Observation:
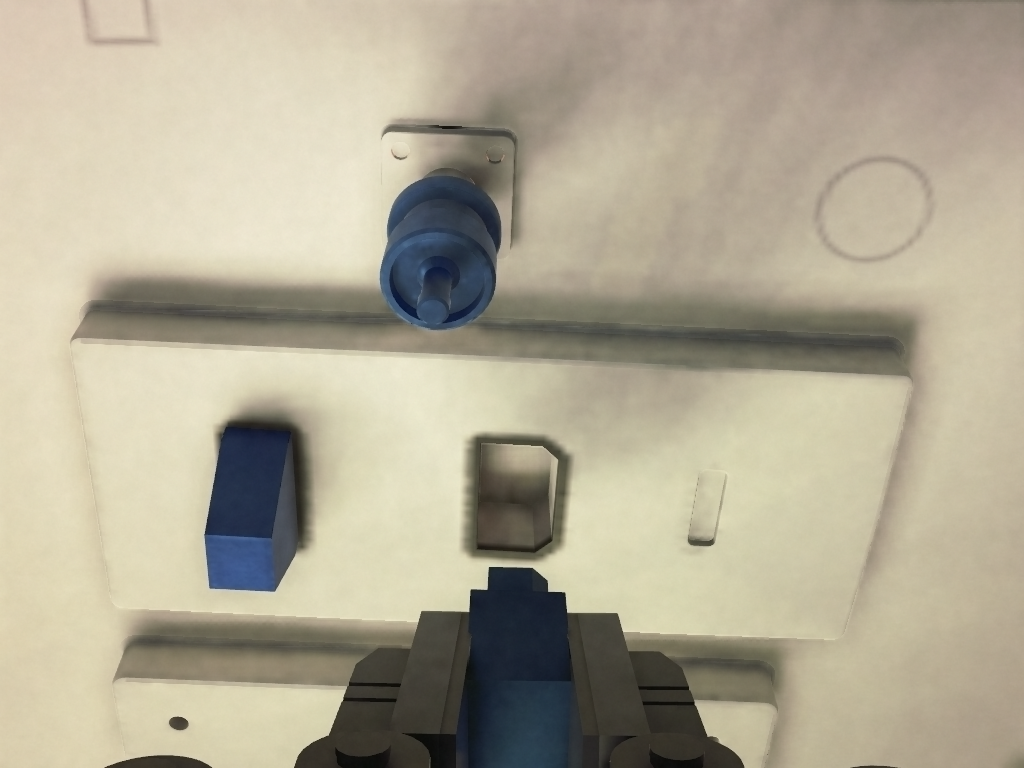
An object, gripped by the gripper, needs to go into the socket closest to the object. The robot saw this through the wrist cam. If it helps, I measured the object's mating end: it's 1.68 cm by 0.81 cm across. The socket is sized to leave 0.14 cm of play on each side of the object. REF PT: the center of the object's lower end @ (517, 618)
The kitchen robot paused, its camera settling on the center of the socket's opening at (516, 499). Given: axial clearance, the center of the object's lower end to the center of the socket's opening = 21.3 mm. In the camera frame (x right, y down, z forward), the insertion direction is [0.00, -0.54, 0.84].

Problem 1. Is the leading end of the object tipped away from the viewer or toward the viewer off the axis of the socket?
away
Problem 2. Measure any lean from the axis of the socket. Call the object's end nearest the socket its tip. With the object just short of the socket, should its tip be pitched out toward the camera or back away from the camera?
Out toward the camera
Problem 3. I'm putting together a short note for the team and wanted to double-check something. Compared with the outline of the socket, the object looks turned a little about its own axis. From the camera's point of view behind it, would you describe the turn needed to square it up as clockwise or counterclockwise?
Clockwise
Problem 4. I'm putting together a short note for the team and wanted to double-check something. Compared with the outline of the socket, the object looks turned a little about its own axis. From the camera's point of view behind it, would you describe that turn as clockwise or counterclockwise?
Counterclockwise
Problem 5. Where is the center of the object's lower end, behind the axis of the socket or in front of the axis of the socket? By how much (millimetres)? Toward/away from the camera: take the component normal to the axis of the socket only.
behind, 3.5 mm
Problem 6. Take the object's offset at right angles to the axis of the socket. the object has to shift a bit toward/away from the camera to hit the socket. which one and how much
toward, 3.5 mm
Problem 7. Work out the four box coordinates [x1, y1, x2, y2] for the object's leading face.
[487, 566, 547, 668]
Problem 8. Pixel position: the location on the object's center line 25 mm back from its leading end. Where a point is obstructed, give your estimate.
(517, 748)
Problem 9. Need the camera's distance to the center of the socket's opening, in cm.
17.9 cm
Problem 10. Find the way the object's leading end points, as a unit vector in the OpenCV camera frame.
[0.00, -0.43, 0.90]
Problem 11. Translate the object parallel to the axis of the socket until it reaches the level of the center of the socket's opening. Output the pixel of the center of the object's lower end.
(516, 518)
